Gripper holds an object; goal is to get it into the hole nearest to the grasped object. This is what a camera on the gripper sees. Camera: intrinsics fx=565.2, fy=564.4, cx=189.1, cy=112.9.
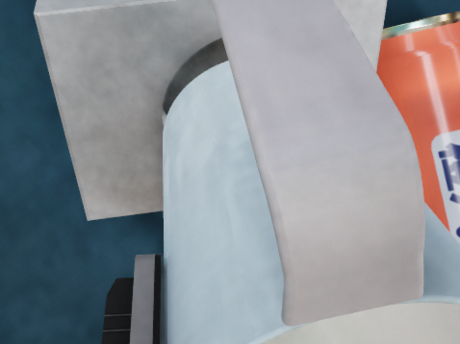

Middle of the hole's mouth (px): (250, 109)
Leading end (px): (249, 128)
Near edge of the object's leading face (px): (225, 59)
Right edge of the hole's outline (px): (337, 80)
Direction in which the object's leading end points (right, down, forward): [-0.13, -0.57, 0.81]
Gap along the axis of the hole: 10 mm
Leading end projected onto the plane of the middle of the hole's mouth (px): (243, 112)
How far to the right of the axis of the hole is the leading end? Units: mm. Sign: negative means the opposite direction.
-3
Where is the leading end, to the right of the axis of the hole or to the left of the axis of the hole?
Left
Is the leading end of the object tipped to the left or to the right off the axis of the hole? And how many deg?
1° left
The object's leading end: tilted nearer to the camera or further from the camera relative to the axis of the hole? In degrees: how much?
1° further
